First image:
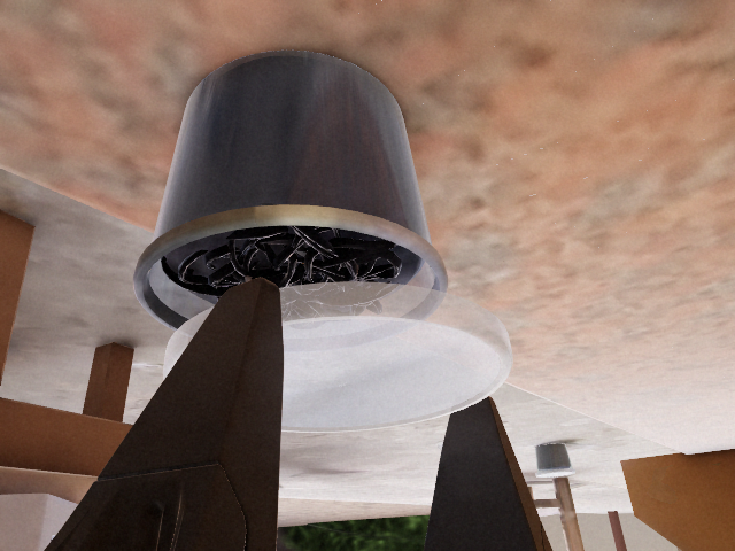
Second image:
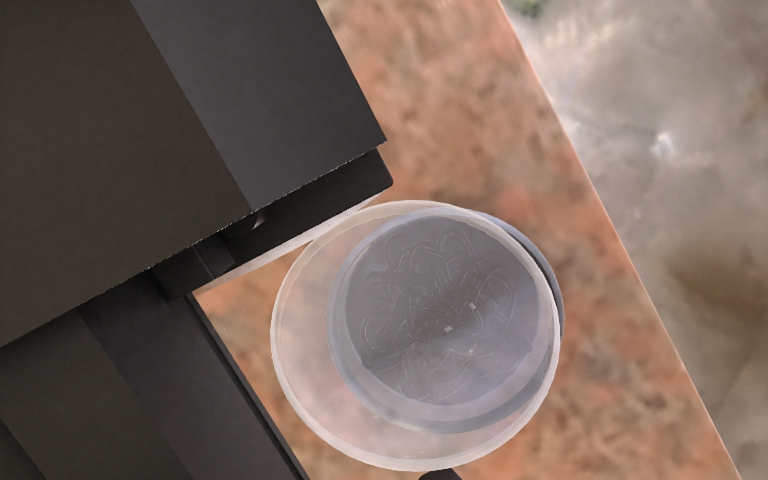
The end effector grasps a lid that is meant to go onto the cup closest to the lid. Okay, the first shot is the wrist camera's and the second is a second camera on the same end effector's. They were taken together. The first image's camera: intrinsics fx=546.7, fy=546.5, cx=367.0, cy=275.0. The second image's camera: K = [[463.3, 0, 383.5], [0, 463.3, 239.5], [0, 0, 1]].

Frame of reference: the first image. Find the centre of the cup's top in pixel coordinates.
(296, 303)

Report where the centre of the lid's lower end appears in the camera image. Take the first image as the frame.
(340, 363)

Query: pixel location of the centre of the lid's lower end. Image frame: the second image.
(412, 338)

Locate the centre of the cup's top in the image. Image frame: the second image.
(444, 326)

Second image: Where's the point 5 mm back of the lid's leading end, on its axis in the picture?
(413, 345)

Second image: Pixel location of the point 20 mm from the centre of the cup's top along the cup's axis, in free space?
(450, 351)

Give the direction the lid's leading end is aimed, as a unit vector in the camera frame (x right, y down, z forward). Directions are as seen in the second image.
[0.05, -0.22, 0.97]

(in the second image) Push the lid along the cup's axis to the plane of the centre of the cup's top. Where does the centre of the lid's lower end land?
(411, 319)

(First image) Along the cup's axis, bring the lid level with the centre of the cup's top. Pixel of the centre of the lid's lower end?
(338, 302)

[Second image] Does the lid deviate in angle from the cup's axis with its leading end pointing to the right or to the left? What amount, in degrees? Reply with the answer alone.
right, 1°

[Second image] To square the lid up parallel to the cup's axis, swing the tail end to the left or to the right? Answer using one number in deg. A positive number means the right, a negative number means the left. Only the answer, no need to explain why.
+1

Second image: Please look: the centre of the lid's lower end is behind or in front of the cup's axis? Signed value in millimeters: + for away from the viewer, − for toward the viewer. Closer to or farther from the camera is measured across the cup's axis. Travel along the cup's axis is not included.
-4.3

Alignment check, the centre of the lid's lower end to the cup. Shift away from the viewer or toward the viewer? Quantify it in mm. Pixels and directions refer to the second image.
away, 4.3 mm

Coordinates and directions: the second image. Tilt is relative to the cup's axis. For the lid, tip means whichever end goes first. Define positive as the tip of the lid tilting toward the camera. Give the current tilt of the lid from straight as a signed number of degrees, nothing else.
3

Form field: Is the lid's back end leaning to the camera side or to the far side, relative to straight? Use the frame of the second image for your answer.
The back end leans 3° to the far side.

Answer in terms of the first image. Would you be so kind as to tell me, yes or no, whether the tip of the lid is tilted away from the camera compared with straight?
Yes
